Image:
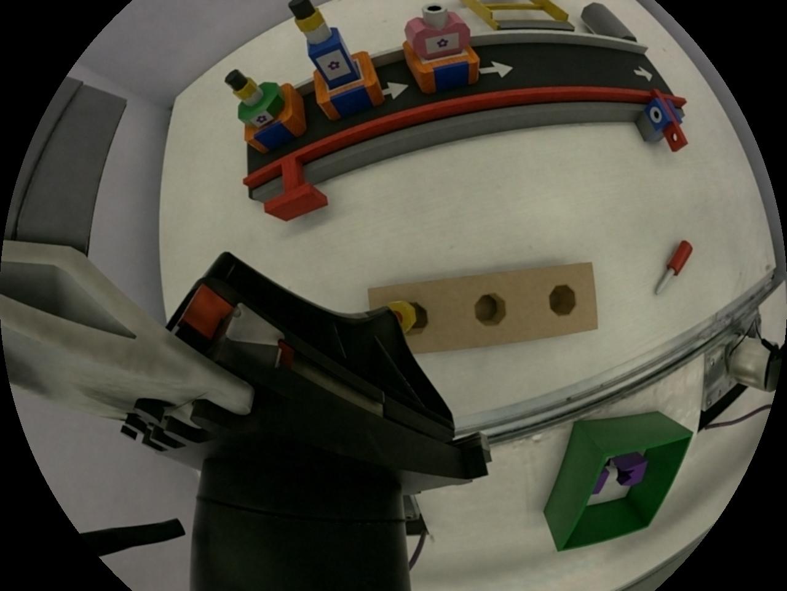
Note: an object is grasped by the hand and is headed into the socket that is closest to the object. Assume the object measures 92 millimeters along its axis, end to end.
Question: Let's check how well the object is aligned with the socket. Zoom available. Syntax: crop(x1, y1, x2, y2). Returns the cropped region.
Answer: crop(340, 250, 440, 350)
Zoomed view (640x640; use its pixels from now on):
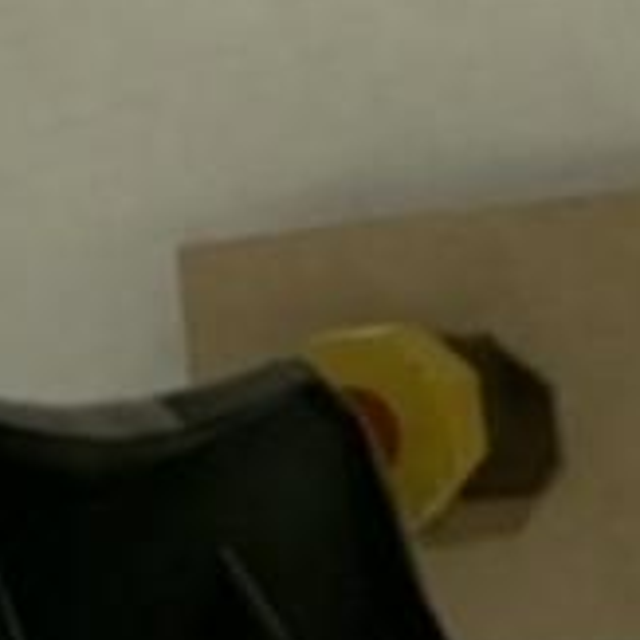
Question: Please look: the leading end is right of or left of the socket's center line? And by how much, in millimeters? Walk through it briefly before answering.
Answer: Leading end at (438, 401), socket at (457, 440)
Gap along the axis ≈ 4.0 mm
Pushed straight in, it lands at (442, 399)
Its miss has a component of 15.0 px left
Scale that way ≈ 8.1 px/mm
Offset = 15.0 / 8.1 = 1.9 mm
Answer: left, 1.9 mm
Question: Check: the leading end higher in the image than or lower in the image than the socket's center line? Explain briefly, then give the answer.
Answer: Leading end at (438, 401), socket at (457, 440)
Gap along the axis ≈ 4.0 mm
Pushed straight in, it lands at (442, 399)
Its miss has a component of 41.5 px up in the image
Scale that way ≈ 8.14 px/mm
Offset = 41.5 / 8.14 = 5.1 mm
Answer: higher
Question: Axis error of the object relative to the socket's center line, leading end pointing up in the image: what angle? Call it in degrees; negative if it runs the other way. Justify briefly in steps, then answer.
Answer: Leading end at (438, 401)
20 mm back along its center line: (382, 424)
If it were straight, that would be at (412, 412)
The difference has a component of 12.2 px down in the image
At about 9.14 px/mm, that's 12.2 / 9.14 = 1.3 mm
Its rear end leans asin(1.3 / 20) = 4° that way, so its leading end points up in the image
Answer: 4
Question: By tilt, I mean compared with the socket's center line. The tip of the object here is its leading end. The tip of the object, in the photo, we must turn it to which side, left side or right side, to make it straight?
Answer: left
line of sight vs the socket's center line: 9°
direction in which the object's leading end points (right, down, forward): [0.35, -0.07, 0.93]
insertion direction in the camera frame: [0.20, 0.00, 0.98]
